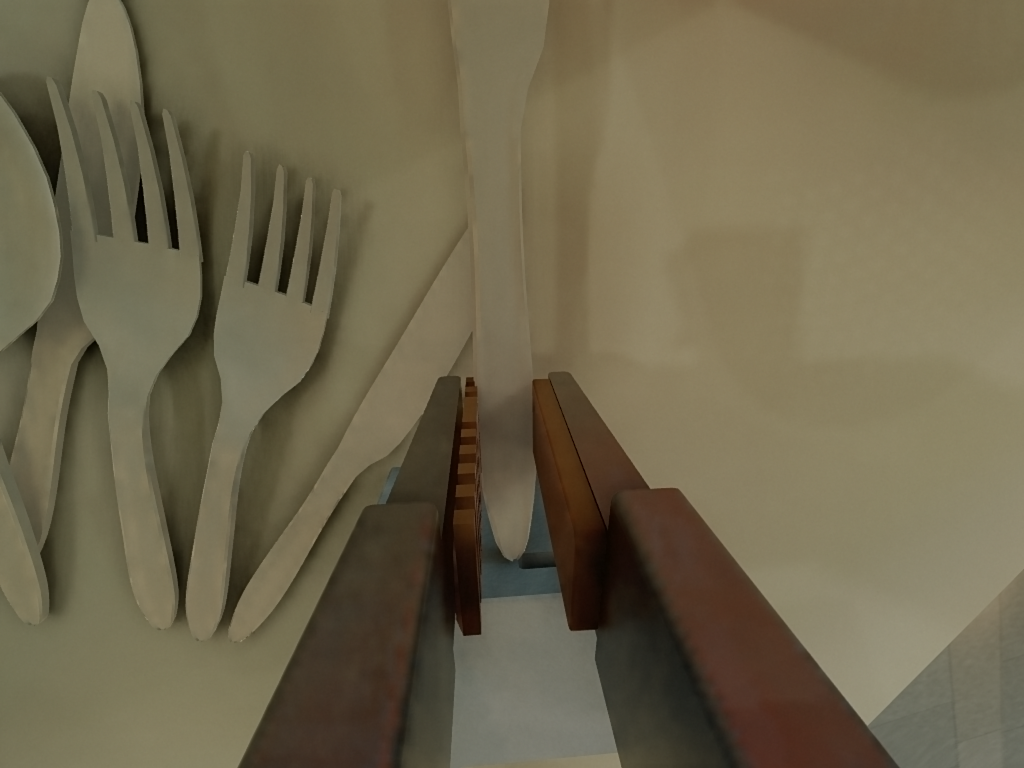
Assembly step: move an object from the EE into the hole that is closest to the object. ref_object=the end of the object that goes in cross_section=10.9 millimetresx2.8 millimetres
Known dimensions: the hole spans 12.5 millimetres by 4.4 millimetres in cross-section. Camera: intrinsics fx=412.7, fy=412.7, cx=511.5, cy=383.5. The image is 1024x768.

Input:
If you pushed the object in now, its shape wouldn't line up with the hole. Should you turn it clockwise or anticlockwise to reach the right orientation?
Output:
Turn it clockwise.
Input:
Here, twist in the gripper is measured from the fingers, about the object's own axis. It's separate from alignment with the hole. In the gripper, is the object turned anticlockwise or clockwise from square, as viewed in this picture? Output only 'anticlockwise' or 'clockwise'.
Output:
anticlockwise
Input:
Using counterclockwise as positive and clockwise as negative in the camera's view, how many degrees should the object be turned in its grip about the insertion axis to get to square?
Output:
-19°
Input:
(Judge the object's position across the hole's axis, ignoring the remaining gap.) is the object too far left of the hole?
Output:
yes
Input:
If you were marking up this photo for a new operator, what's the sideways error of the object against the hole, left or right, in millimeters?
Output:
Left, 7 mm
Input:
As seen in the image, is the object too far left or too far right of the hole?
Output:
Too far left
